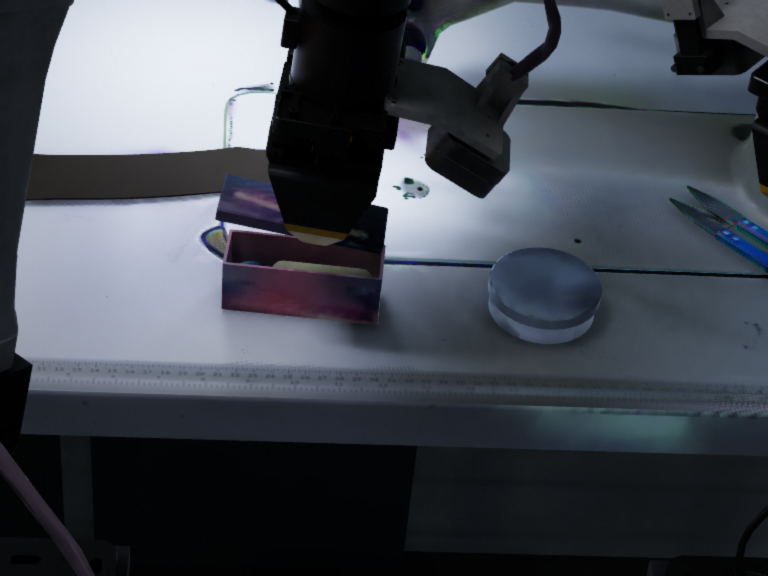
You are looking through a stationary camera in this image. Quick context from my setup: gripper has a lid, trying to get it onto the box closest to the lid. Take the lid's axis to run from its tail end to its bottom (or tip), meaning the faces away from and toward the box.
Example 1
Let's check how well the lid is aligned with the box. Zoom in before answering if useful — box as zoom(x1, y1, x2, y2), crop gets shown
zoom(160, 100, 460, 400)
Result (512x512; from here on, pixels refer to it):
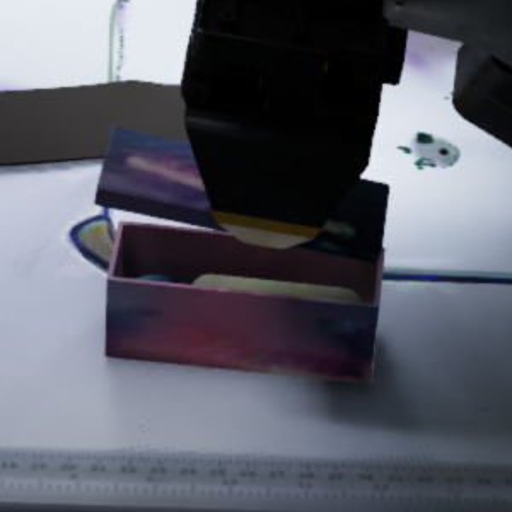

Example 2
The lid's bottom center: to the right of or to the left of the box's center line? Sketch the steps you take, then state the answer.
Bottom at (242, 202), box at (246, 263)
Gap along the axis ≈ 26.9 mm
Pushed straight on, it lands at (238, 264)
Its miss has a component of 8.1 px to the left
Scale that way ≈ 2.89 px/mm
Offset = 8.1 / 2.89 = 2.8 mm
Answer: Left

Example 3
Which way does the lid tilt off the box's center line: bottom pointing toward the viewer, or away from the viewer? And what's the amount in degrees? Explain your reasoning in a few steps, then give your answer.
If it were straight, the lid would be seen about 52° from end-on
It's seen about 54° from end-on
Its tail end leans 54 - 52 = 2° away from the viewer, so its bottom points toward the viewer
Answer: Toward, 2 deg

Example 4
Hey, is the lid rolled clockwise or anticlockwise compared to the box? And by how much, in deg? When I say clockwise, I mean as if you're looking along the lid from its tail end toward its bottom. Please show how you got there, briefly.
Across its bottom, its midline runs from (101, 173) to (382, 232)
Matched to the box, that would run from (101, 174) to (382, 230)
So it's rolled about 1° clockwise
Answer: Clockwise, 1 deg

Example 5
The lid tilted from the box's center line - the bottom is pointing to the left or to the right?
Left
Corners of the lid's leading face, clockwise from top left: (109, 143), (386, 201), (378, 263), (93, 204)
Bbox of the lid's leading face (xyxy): [93, 143, 386, 263]
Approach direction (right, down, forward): [-0.08, 0.76, 0.64]
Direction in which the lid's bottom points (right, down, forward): [-0.20, 0.77, 0.61]
